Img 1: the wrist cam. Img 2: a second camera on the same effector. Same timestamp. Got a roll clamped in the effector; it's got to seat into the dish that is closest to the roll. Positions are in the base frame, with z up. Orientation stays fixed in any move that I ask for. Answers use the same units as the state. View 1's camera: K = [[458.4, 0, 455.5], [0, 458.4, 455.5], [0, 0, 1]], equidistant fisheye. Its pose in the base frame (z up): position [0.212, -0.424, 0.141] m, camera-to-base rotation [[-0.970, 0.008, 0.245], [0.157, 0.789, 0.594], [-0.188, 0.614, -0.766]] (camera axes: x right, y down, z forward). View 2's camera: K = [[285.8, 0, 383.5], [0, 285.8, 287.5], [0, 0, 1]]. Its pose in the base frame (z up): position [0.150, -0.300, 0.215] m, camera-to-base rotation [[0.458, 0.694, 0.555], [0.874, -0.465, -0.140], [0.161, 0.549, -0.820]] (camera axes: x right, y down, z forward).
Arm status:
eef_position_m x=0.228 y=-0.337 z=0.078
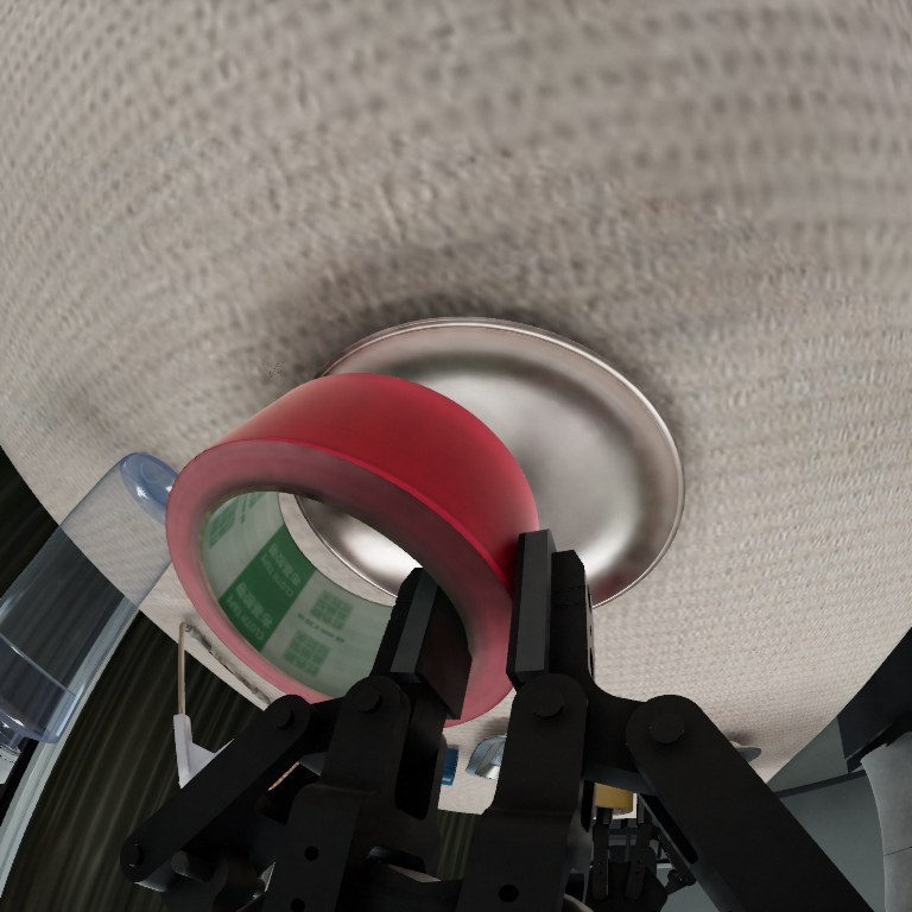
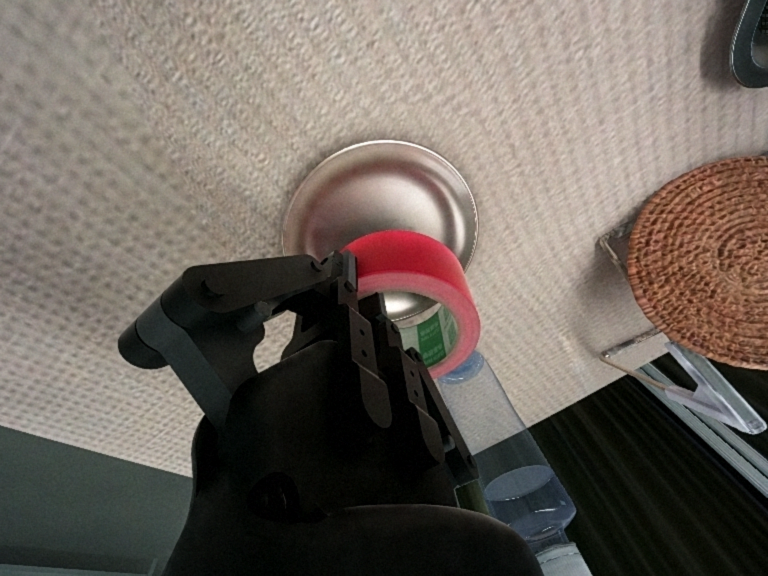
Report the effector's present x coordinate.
0.228 m

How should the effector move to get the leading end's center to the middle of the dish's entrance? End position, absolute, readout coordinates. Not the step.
x=0.200 y=-0.328 z=0.064
